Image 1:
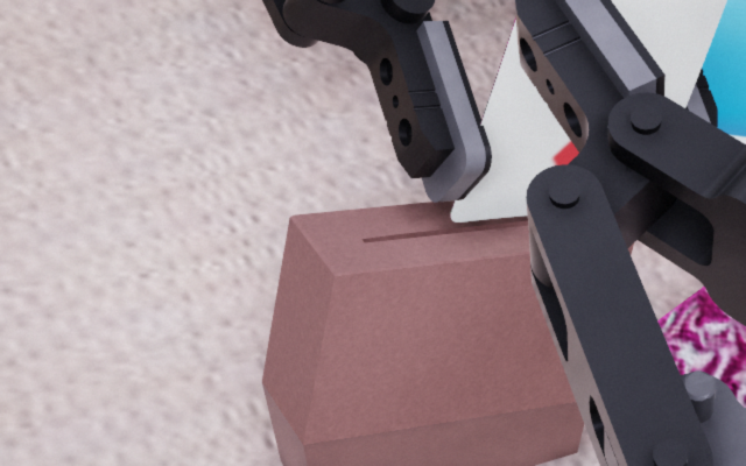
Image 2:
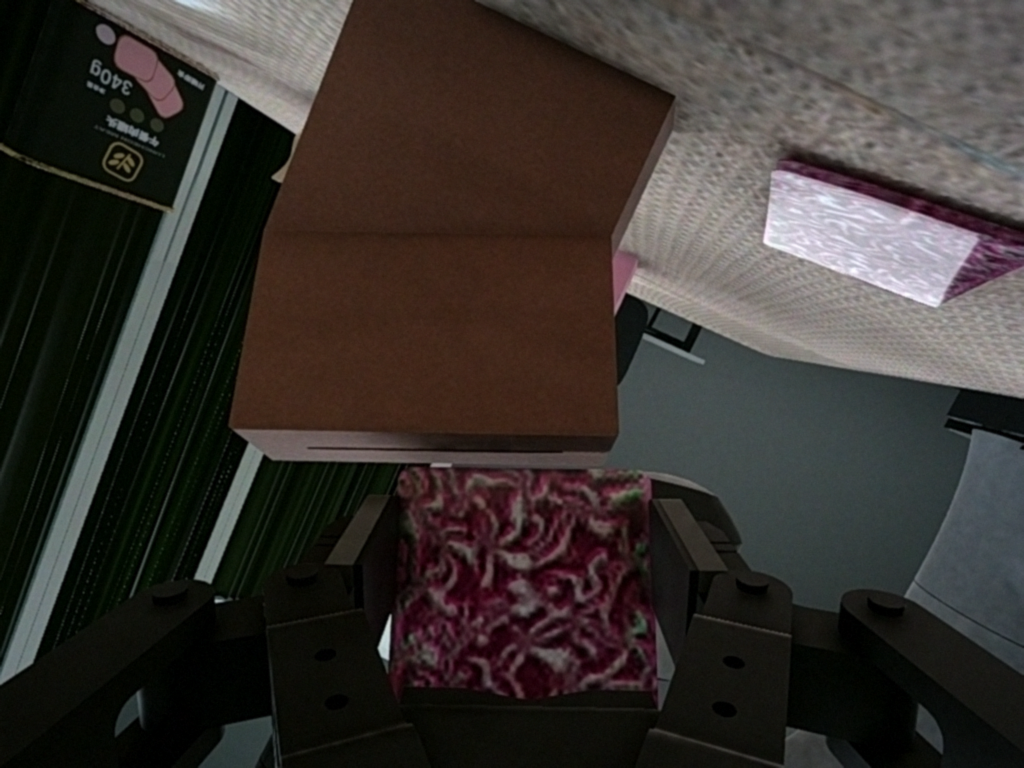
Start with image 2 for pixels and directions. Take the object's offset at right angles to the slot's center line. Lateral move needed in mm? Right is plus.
-20 mm
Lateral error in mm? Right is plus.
20 mm
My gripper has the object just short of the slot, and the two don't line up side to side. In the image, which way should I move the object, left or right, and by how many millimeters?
Left, 20 mm
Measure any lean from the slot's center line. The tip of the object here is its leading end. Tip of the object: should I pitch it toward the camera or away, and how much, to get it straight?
Away, 7°
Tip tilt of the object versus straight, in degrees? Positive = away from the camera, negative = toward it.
-7°
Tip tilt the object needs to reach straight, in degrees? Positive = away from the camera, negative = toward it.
+7°
